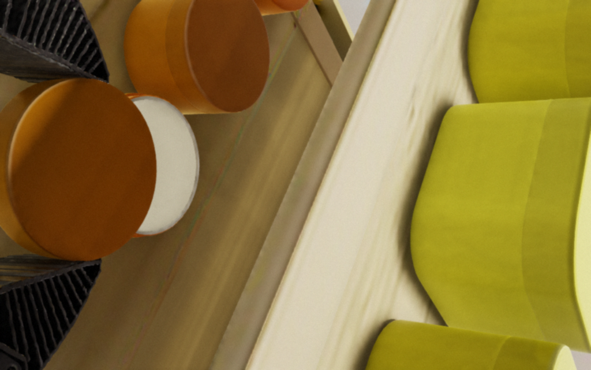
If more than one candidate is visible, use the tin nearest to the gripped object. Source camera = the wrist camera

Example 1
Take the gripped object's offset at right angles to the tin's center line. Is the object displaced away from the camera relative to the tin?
No
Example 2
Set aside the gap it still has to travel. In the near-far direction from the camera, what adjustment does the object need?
Move it farther from the camera.
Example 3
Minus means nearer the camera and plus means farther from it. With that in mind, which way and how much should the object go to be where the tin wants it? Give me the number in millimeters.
+41 mm
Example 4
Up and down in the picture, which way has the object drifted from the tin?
Down
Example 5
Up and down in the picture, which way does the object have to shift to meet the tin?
Up
